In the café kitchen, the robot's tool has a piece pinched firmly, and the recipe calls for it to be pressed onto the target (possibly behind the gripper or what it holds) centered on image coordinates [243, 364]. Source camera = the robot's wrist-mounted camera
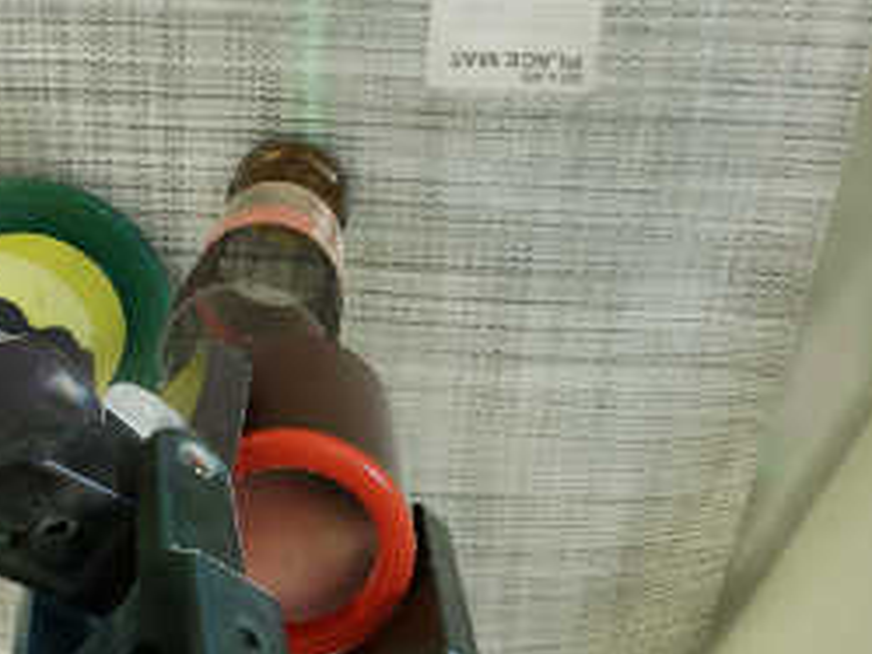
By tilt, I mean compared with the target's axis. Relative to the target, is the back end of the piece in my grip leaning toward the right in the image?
Yes
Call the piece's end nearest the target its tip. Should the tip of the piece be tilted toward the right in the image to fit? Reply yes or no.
yes
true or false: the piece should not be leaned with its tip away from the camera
true
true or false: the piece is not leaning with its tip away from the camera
false
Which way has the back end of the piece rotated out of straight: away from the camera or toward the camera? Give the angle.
Toward the camera, 2.5°
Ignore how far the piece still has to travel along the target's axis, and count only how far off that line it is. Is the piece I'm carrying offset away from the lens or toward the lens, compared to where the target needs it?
It's offset away from the lens.
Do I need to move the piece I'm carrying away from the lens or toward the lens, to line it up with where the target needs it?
I need to move it toward the lens.
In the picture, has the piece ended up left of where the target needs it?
No
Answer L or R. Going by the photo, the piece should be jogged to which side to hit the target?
L
